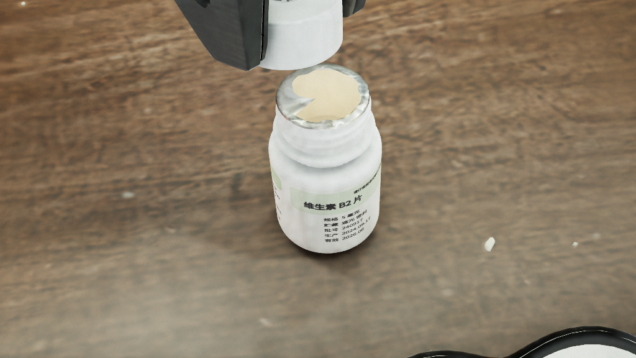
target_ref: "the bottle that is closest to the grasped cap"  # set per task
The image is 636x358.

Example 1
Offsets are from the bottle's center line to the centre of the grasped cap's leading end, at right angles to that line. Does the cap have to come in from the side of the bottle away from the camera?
Yes
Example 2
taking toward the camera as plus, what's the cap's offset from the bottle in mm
-6.7 mm
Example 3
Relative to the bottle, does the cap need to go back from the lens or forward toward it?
Forward toward the lens, 6.7 mm.
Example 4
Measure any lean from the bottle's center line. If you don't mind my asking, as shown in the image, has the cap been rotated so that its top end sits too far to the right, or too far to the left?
Its top end sits 2° too far to the right.
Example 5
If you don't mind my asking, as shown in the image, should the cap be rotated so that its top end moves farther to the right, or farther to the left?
Its top end should move 2° farther to the left.
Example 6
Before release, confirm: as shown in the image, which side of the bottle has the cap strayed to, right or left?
Left
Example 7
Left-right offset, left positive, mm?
7.4 mm
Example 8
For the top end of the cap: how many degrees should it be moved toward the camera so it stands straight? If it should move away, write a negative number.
+7°
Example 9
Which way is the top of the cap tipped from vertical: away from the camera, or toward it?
away
